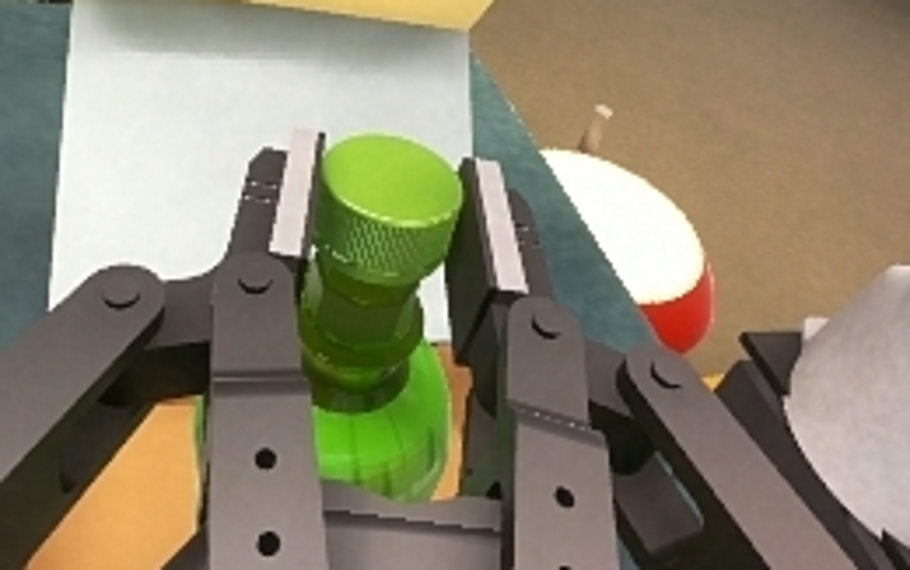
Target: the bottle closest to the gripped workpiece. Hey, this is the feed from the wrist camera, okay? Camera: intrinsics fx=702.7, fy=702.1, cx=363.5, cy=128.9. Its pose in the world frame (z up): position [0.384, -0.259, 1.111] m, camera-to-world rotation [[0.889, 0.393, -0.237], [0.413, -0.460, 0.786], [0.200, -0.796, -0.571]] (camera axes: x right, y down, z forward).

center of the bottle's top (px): (368, 267)
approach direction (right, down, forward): [-0.20, 0.80, 0.57]
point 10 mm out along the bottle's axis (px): (377, 235)
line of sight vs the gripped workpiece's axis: 49°
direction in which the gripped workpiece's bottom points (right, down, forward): [-0.19, 0.81, 0.55]
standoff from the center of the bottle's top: 12.6 mm
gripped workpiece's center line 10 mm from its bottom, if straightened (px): (387, 197)
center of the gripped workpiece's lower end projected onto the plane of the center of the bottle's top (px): (365, 272)
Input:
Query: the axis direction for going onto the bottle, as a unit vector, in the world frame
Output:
[0.00, 0.00, -1.00]
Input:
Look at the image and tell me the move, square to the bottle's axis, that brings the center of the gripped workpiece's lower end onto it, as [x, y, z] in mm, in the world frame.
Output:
[-0.1, 1.8, 0.0]
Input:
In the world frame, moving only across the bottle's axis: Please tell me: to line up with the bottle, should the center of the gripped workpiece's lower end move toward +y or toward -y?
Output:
+y
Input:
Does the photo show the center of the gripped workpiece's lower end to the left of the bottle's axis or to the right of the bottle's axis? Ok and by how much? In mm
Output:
0.3 mm left
